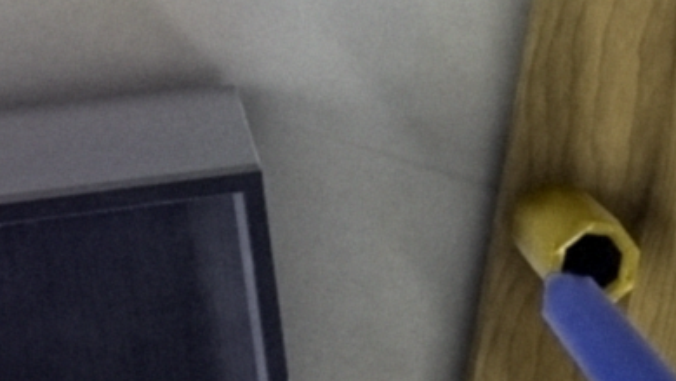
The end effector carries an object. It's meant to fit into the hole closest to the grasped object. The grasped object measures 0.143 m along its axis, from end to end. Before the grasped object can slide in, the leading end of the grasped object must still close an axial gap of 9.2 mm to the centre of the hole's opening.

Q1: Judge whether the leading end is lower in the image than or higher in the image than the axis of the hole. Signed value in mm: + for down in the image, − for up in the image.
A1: -2.0
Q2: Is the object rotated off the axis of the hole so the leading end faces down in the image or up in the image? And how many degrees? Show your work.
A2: Leading end at [551, 277]
30 mm back along its center line: [598, 335]
If it were straight, that would be at [601, 337]
The difference has a component of 1.7 px up in the image
At about 5.99 px/mm, that's 1.7 / 5.99 = 0.3 mm
Its rear end leans asin(0.3 / 30) = 1° that way, so its leading end points down in the image
Answer: Down, 1 deg
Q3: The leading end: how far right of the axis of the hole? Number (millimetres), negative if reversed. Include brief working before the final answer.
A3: Leading end at [551, 277], hole at [593, 265]
Gap along the axis ≈ 9.2 mm
Pushed straight in, it lands at [538, 261]
Its miss has a component of 55.3 px left
Scale that way ≈ 5.35 px/mm
Offset = 55.3 / 5.35 = 10.3 mm
Answer: -10.3
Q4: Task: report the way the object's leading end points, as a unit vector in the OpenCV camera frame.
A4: [-0.33, -0.24, 0.91]
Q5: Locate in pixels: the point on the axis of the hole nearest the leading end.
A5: [608, 281]
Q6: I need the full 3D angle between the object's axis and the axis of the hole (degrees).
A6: 1 deg
